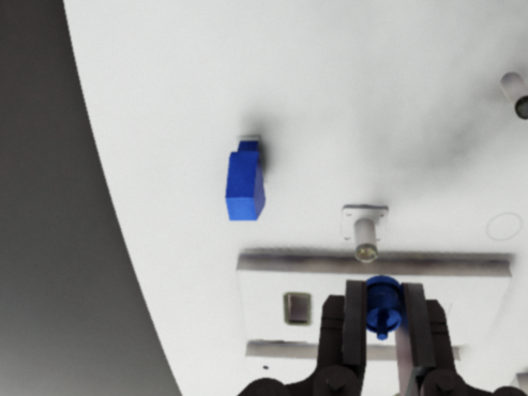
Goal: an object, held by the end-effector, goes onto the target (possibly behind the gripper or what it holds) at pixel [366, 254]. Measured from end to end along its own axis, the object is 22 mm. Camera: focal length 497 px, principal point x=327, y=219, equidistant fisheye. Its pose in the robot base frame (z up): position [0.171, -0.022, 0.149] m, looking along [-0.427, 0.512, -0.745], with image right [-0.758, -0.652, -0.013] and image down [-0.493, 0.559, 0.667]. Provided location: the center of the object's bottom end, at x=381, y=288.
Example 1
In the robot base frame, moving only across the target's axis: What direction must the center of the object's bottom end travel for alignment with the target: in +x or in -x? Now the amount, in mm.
5.2 mm +x

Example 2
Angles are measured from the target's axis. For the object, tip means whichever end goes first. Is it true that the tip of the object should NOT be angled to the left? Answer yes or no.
no

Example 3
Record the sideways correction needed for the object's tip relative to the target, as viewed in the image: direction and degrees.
Left, 1.6°

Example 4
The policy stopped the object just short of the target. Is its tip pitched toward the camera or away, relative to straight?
Its tip is pitched away from the camera.

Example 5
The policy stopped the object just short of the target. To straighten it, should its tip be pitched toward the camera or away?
Its tip should be pitched toward the camera.

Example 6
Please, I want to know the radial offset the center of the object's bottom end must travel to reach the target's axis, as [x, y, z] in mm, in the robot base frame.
[5.2, 1.0, 0.0]

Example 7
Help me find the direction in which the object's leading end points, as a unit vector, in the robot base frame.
[-0.09, 0.05, -0.99]

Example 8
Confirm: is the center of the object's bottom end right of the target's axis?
Yes

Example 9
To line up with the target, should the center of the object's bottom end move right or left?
Left

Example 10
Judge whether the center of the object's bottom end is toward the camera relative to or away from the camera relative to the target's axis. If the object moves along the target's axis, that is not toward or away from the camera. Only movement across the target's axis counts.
Away

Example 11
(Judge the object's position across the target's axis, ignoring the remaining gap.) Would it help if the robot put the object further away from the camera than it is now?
No

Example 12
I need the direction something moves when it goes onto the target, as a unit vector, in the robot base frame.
[0.00, 0.00, -1.00]
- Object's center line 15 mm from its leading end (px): x=382, y=320
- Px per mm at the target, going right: 2.8
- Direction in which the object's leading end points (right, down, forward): [0.05, -0.59, 0.81]
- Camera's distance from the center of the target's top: 18.0 cm
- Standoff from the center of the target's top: 14.0 mm
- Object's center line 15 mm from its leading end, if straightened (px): x=383, y=323
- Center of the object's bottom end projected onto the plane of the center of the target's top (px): x=378, y=259
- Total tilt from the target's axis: 6.0°
